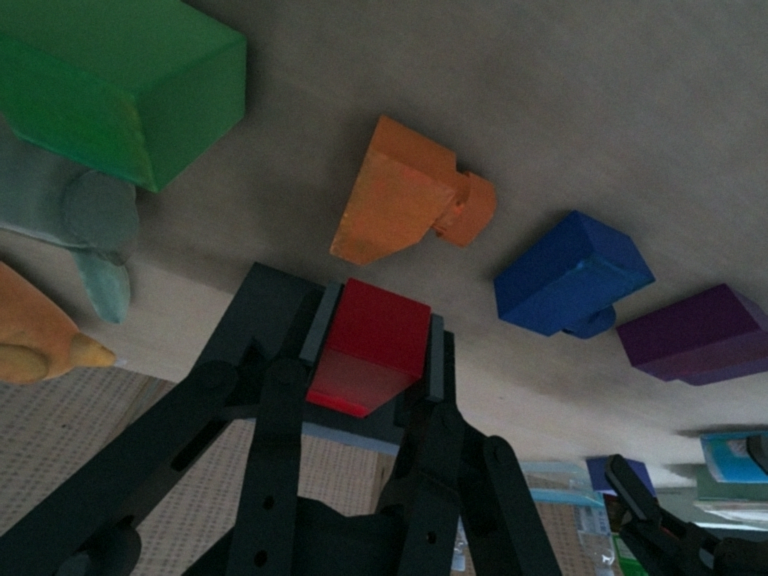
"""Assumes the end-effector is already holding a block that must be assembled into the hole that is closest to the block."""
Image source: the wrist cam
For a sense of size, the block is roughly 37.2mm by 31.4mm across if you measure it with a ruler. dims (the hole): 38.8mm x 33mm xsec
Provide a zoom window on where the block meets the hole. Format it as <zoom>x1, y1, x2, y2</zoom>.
<zoom>290, 250, 470, 430</zoom>
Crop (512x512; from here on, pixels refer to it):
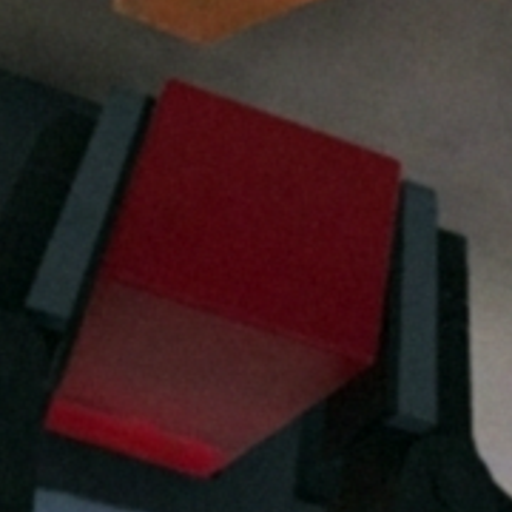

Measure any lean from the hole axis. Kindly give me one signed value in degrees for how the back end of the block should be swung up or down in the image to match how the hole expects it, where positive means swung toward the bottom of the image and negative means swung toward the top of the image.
-2.6°

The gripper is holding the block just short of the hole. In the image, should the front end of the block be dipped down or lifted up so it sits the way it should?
down

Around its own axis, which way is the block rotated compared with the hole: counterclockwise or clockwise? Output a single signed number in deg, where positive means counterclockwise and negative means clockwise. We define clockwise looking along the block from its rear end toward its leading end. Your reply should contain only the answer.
-3.1

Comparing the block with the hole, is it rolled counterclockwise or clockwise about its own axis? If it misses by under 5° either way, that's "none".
none

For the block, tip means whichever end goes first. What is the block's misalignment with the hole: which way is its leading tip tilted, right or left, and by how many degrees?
Right, 5.8 degrees

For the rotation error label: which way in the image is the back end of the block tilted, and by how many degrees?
Left, 5.8°

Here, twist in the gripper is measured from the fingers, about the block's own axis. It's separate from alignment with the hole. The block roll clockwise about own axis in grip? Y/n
yes
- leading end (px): [147, 383]
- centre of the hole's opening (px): [153, 383]
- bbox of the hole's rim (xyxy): [49, 292, 242, 479]
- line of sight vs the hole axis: 22.3°
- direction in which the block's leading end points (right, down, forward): [-0.29, 0.52, 0.80]
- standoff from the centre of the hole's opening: 2.5 mm
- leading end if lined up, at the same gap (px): [156, 380]
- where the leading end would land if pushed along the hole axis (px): [143, 386]
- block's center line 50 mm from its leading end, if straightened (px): [224, 304]
